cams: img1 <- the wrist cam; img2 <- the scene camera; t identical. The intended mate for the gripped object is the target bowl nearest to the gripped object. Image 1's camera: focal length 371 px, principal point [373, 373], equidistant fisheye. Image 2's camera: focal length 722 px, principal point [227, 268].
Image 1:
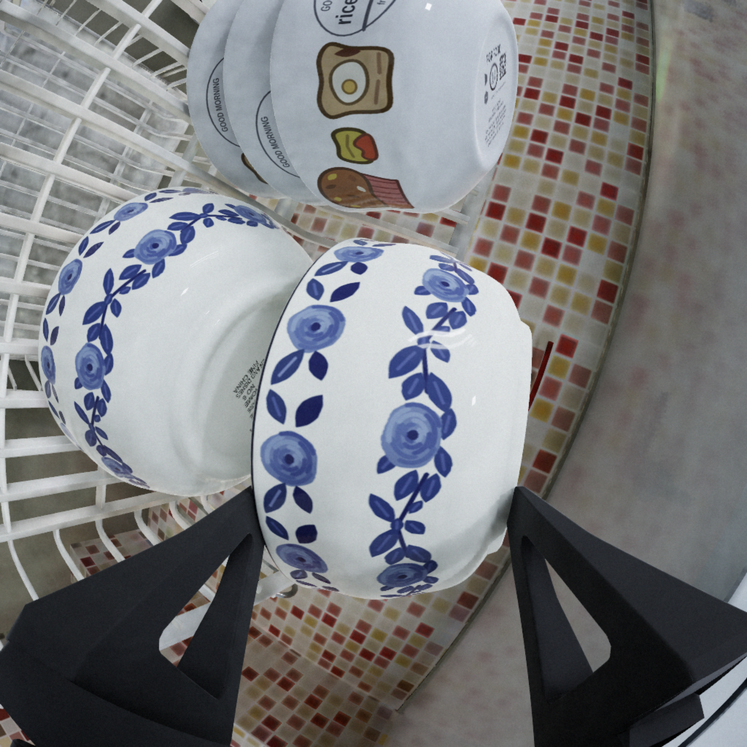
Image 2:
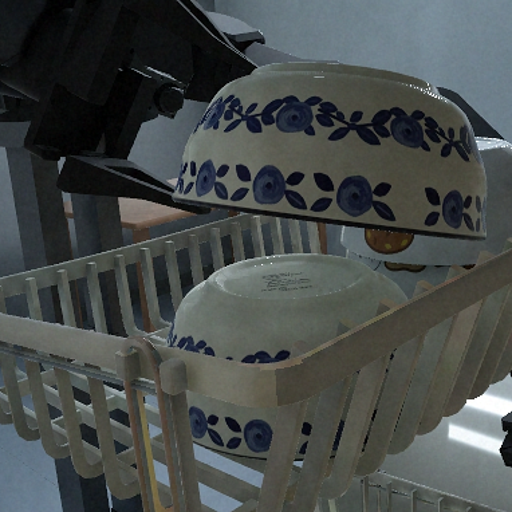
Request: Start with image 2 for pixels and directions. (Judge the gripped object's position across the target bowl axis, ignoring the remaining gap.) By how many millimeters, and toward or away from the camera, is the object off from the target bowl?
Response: 19.1 mm toward the camera.
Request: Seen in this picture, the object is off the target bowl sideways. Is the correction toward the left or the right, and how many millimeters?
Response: Toward the left, 20.0 mm
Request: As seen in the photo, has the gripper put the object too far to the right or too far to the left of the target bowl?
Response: It has put it too far to the right.
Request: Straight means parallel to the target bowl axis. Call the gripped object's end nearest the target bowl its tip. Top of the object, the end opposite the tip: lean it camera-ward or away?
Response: Camera-ward
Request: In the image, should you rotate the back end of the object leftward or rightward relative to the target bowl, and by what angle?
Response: Leftward, 10.7°
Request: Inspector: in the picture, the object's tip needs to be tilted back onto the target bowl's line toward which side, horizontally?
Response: Right
